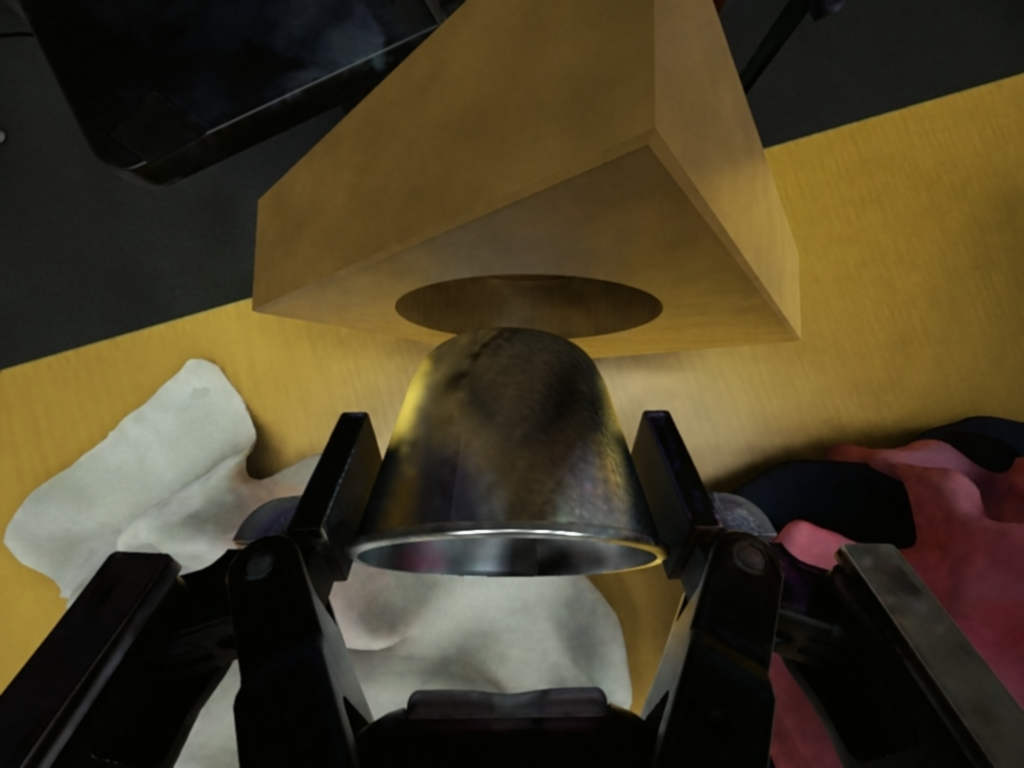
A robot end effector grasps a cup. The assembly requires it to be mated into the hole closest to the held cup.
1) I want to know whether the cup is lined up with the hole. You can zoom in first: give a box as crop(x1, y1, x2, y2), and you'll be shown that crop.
crop(200, 150, 690, 640)
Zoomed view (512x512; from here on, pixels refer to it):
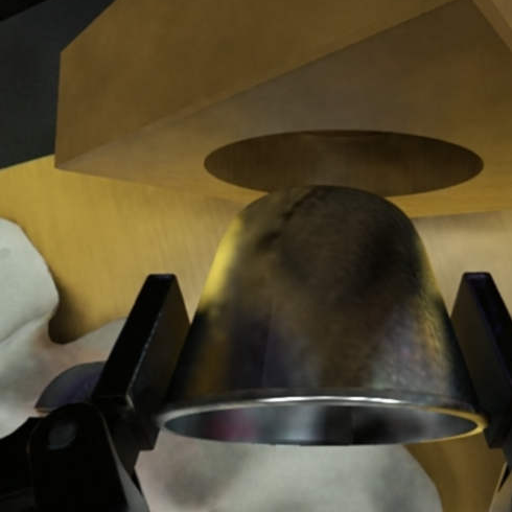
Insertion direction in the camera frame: [0.02, -1.00, 0.07]
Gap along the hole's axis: 14 mm
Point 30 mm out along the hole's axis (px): (340, 292)
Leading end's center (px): (322, 238)
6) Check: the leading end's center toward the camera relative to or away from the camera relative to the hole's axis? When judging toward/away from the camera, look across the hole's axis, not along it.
Away
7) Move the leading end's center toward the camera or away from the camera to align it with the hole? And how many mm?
Toward, 26 mm
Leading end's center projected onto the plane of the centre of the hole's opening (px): (323, 193)
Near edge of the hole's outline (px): (347, 129)
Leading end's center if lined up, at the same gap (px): (341, 230)
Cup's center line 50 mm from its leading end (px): (321, 406)
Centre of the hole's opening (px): (341, 175)
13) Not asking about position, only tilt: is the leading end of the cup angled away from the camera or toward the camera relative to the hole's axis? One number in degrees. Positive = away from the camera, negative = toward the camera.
26.8
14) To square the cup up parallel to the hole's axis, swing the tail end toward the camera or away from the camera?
Away
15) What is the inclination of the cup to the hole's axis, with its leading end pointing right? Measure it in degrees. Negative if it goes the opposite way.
-0.9
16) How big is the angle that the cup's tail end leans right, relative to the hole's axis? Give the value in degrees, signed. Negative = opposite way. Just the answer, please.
0.9
